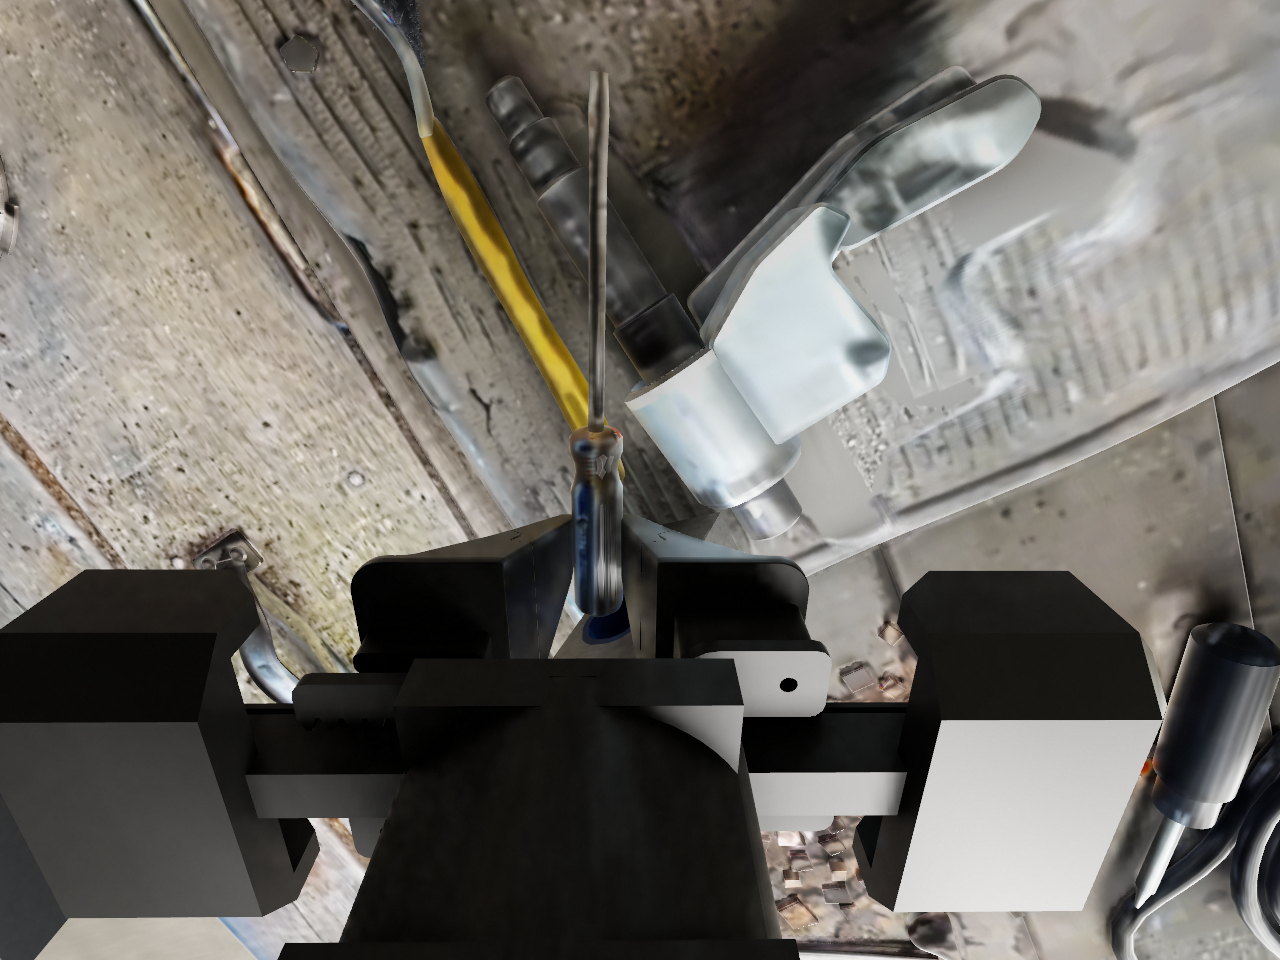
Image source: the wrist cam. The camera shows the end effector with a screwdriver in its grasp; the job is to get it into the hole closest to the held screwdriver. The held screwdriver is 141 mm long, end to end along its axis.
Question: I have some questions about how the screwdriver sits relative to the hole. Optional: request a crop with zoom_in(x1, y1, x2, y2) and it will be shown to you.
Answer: zoom_in(390, 400, 650, 660)
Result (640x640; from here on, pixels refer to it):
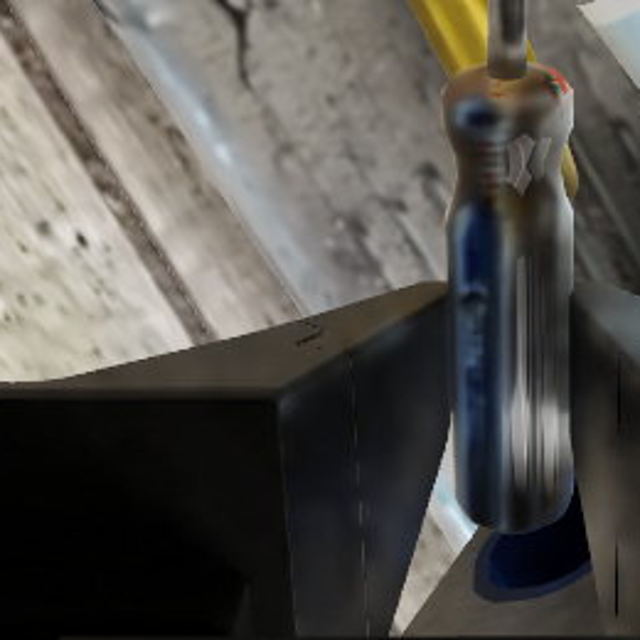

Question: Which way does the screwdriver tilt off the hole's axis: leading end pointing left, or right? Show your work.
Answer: Leading end at [513, 515]
50 mm back along its center line: [511, 132]
If it were straight, that would be at [311, 170]
The difference has a component of 189.0 px right
At about 8.94 px/mm, that's 189.0 / 8.94 = 21.1 mm
Its back end leans asin(21.1 / 50) = 25° that way, so its leading end points left
Answer: left

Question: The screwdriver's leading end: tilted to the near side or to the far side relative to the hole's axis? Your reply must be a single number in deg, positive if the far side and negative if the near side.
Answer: 11

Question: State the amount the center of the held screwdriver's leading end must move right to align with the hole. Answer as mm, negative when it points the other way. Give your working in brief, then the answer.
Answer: Leading end at [513, 515], hole at [558, 534]
Gap along the axis ≈ 5.0 mm
Pushed straight in, it lands at [532, 546]
Its miss has a component of 28.6 px left
Scale that way ≈ 8.17 px/mm
Offset = 28.6 / 8.17 = 3.5 mm
Answer: 3.5
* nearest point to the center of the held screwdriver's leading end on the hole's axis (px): [539, 502]
